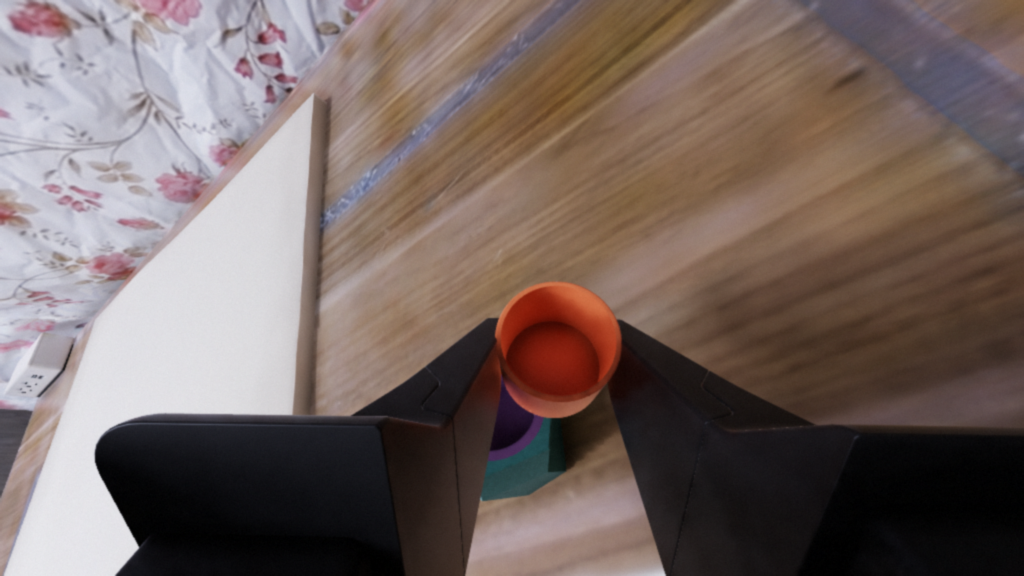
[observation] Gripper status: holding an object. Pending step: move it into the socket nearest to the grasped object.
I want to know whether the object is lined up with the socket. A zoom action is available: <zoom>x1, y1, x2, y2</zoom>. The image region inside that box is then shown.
<zoom>270, 166, 680, 576</zoom>
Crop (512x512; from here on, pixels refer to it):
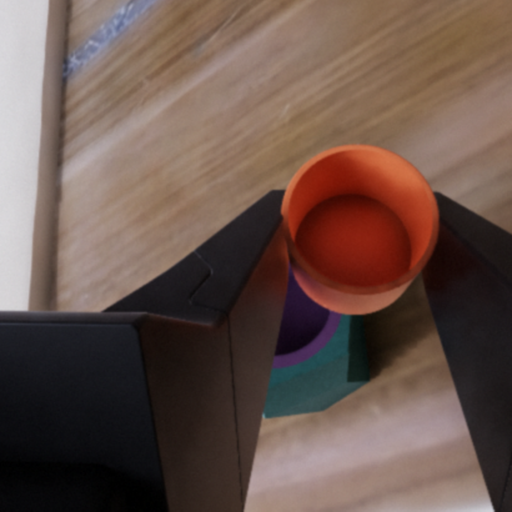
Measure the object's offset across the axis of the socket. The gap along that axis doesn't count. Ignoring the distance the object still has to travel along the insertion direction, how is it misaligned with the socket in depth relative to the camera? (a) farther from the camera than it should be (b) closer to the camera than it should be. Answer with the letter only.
b
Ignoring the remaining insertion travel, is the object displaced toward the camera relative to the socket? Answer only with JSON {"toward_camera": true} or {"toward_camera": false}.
{"toward_camera": true}
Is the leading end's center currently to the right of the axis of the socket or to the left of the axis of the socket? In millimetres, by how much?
19.9 mm right
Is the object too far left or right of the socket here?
right
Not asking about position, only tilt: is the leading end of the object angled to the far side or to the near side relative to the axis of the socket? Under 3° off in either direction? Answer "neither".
far side
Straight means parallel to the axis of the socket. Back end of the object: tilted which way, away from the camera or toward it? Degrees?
Toward the camera, 17.0°
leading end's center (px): x=351, y=250
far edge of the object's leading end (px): x=346, y=191
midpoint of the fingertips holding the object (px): x=343, y=213
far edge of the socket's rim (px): x=275, y=250
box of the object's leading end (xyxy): [289, 192, 415, 315]
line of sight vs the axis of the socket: 27.5°
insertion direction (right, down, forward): [0.03, 0.68, 0.73]
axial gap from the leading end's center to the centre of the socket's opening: 34.1 mm
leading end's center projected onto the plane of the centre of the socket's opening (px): x=347, y=318
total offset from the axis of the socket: 20.9 mm
